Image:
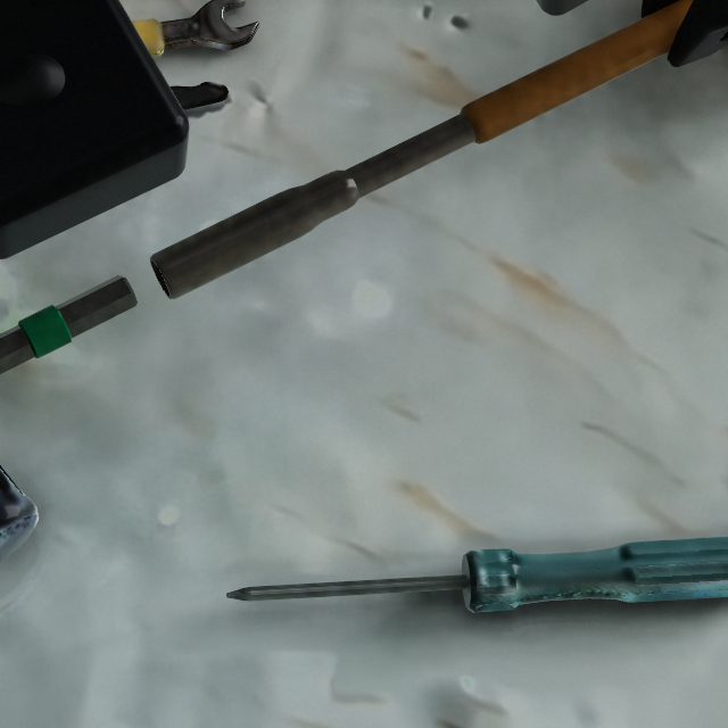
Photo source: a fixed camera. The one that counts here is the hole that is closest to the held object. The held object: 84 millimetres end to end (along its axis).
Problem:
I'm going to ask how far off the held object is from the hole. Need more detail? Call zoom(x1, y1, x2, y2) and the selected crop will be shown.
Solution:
zoom(0, 190, 210, 400)
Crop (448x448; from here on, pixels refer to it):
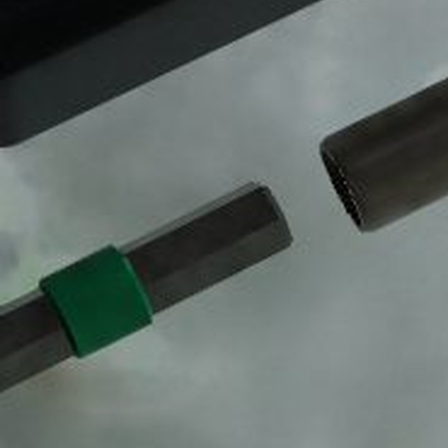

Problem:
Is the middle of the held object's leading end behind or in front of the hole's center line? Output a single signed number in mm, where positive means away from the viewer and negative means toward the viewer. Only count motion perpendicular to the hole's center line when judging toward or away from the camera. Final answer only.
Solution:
6
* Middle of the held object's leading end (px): [276, 211]
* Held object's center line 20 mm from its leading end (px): [122, 288]
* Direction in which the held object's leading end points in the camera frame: [0.86, -0.45, 0.23]
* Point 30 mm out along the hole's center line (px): [107, 304]
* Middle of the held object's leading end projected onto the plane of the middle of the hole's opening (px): [331, 184]
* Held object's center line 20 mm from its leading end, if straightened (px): [122, 287]
